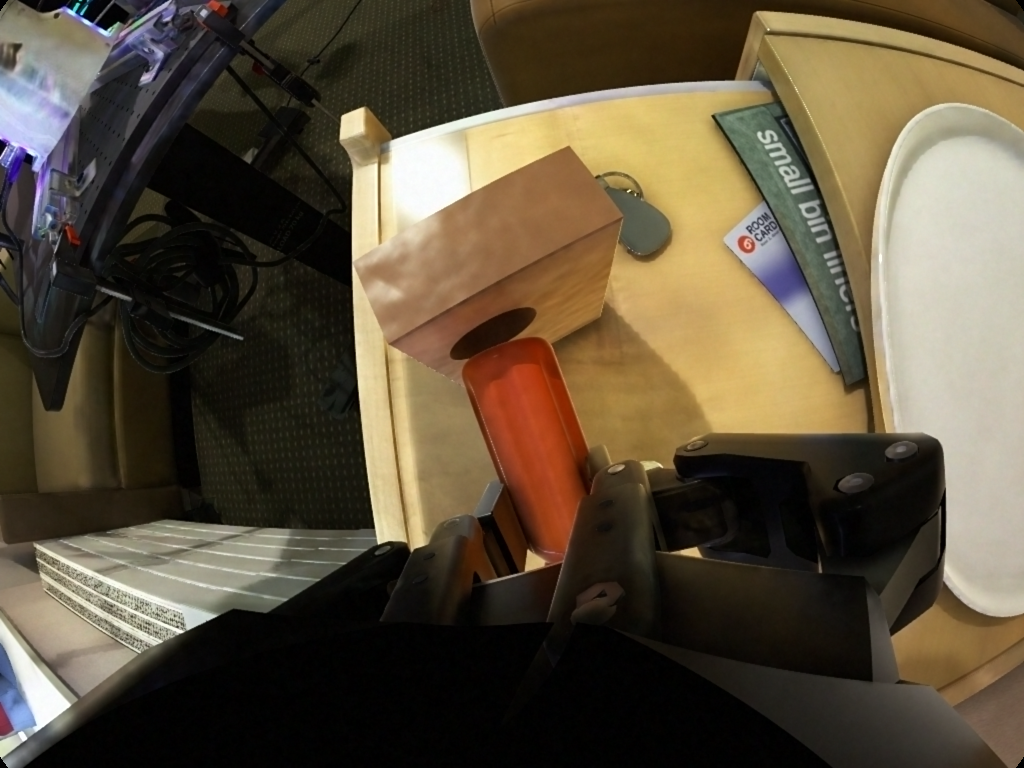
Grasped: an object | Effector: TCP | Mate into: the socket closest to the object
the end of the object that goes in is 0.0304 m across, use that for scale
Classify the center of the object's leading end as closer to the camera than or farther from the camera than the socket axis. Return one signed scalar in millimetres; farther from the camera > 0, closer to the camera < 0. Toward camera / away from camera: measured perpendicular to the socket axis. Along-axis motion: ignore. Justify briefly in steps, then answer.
Leading end at [502, 349], socket at [493, 334]
Gap along the axis ≈ 6.7 mm
Pushed straight in, it lands at [492, 332]
Its miss has a component of 2.9 px closer to the camera
Scale that way ≈ 0.91 px/mm
Offset = 2.9 / 0.91 = 3.2 mm
=> -3.2
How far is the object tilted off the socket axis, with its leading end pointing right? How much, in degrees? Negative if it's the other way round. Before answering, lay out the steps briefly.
Leading end at [502, 349]
50 mm back along its center line: [554, 496]
If it were straight, that would be at [577, 488]
The difference has a component of 24.5 px left
At about 3.2 px/mm, that's 24.5 / 3.2 = 7.7 mm
Its tail end leans asin(7.7 / 50) = 9° that way, so its leading end points right
=> 9
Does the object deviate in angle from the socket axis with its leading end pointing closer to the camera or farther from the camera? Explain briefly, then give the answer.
If it were straight, the object would be seen about 75° from end-on
It's seen about 81° from end-on
Its tail end leans 81 - 75 = 6° farther from the camera, so its leading end points closer to the camera
=> closer
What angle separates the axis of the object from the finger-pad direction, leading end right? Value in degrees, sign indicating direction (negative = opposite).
0
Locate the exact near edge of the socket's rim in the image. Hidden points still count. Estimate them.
[486, 320]
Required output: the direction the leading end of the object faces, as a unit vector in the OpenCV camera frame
[-0.33, -0.94, 0.08]
